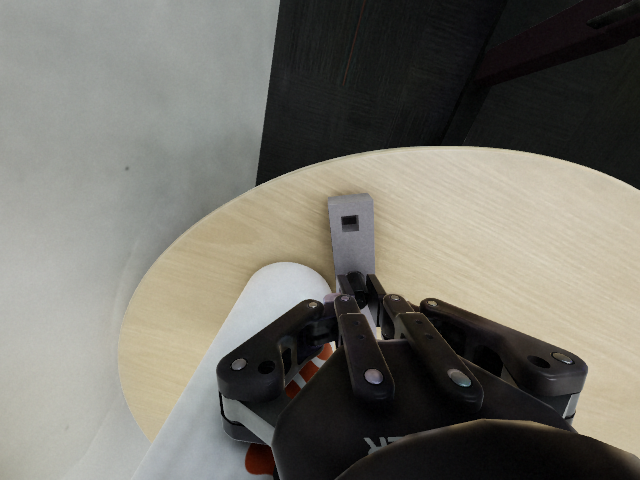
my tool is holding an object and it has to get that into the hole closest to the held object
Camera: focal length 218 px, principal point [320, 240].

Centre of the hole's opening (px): [354, 280]
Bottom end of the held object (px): [353, 279]
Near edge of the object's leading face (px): [352, 272]
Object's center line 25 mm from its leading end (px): [358, 302]
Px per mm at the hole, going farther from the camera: 1.0
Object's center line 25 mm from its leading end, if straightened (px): [356, 299]
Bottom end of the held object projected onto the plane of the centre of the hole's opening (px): [352, 276]
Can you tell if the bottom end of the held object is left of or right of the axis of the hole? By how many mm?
0 mm
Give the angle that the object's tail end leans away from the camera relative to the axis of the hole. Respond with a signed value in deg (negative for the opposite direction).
7
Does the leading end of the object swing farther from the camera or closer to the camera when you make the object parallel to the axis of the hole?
Farther
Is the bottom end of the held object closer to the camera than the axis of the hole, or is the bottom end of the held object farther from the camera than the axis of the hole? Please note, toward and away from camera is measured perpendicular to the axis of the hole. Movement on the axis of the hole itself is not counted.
Closer
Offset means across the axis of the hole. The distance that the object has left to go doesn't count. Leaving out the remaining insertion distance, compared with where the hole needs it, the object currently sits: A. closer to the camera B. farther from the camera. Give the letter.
A
